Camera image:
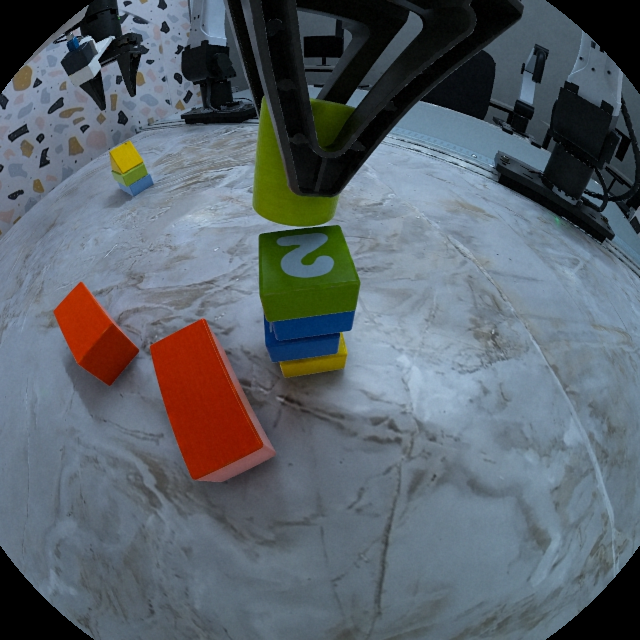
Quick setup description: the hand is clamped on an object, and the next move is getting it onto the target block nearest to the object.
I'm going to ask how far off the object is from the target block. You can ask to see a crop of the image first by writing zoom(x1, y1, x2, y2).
zoom(110, 80, 430, 400)
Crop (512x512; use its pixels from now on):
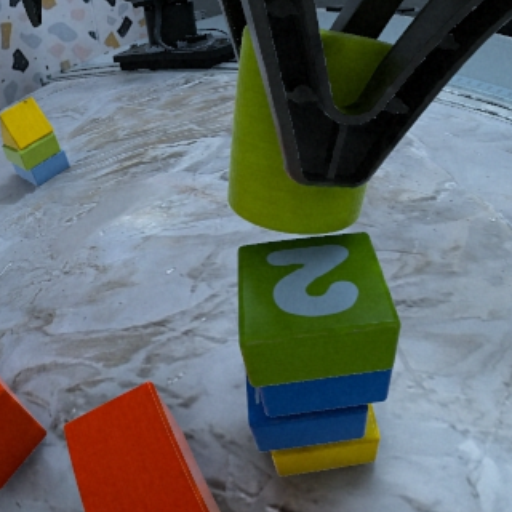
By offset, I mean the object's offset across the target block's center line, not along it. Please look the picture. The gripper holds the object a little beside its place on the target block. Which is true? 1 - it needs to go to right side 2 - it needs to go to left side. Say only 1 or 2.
1
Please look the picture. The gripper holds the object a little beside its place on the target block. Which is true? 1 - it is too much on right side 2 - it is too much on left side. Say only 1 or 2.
2
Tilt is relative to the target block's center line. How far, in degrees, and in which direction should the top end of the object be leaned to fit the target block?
11° to the left
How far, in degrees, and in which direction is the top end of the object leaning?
11° to the right
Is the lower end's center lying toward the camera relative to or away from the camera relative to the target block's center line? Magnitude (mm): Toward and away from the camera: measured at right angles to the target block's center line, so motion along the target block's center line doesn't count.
18 mm away
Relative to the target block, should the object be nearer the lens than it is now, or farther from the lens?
Nearer
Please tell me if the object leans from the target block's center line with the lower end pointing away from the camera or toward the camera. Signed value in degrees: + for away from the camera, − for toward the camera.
-7
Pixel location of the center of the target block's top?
(311,278)
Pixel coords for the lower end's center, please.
(294,204)
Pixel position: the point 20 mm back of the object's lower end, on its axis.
(308,116)
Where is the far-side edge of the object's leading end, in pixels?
(291,180)
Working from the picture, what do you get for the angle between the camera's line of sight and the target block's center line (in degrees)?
48
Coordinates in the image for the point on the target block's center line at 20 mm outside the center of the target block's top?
(306,187)
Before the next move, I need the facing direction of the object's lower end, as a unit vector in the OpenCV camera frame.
[-0.18, 0.65, 0.74]
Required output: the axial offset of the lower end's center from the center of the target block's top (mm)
5
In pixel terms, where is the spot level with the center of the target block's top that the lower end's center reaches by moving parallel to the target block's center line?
(295,225)
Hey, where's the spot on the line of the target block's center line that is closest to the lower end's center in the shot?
(310,256)
